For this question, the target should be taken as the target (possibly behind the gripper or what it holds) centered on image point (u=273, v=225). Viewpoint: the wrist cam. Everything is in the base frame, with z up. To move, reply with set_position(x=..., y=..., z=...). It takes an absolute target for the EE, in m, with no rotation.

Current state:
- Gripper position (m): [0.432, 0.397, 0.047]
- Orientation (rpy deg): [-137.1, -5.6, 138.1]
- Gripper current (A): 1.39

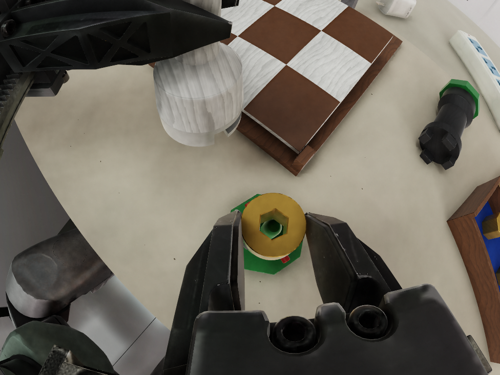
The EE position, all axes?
[0.432, 0.397, 0.047]
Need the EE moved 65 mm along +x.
set_position(x=0.497, y=0.397, z=0.047)
